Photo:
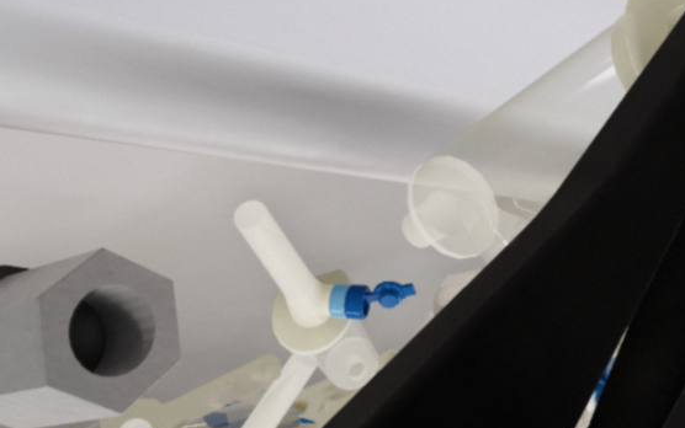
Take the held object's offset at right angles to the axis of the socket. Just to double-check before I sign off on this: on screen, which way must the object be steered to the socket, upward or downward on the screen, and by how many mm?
Downward, 4.0 mm
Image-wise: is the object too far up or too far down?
Too far up
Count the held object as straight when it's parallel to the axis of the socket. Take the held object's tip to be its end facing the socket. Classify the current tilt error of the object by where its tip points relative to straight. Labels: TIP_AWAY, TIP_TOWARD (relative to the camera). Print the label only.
TIP_AWAY
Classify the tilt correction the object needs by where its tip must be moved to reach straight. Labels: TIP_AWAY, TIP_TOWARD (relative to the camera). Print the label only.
TIP_TOWARD
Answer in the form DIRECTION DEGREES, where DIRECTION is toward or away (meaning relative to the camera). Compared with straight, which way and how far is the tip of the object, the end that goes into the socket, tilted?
away 3
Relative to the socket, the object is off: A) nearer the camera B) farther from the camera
A
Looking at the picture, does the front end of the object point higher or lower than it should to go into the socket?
lower
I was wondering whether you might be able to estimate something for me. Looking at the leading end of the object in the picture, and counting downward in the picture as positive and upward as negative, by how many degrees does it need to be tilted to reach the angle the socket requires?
-13°
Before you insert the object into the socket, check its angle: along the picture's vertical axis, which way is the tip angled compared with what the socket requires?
Down
